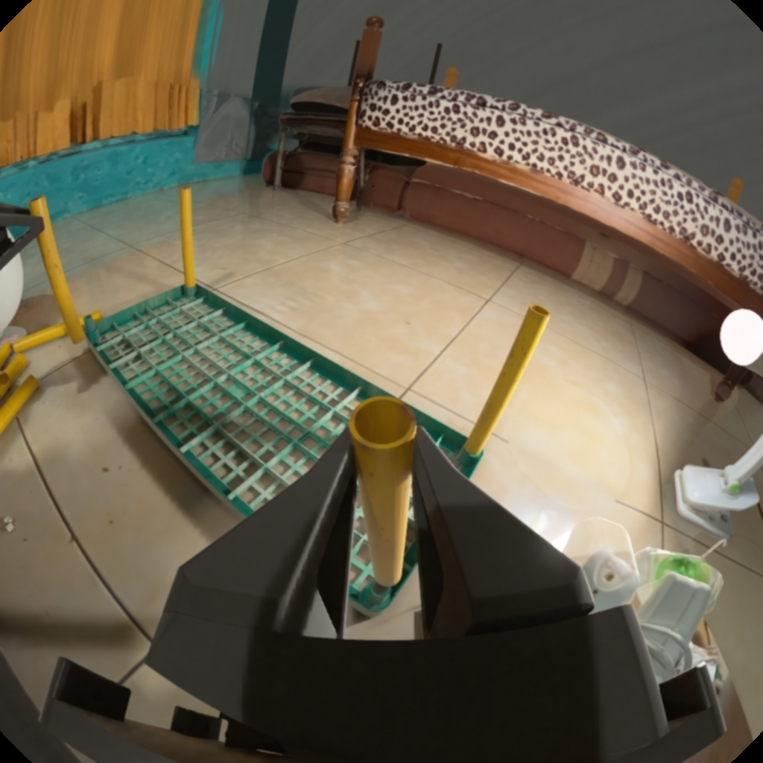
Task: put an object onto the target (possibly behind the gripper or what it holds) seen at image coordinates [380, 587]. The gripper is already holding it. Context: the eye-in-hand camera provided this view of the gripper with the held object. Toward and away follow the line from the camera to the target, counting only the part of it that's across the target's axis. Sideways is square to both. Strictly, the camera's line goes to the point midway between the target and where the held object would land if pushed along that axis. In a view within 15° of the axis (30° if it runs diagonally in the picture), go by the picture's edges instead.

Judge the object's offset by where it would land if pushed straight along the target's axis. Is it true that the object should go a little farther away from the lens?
No
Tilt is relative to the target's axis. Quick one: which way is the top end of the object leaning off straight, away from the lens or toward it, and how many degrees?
Toward the lens, 10°
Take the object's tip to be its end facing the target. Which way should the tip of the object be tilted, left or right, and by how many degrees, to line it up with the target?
Left, 7 degrees
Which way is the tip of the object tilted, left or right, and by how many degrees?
Right, 7 degrees
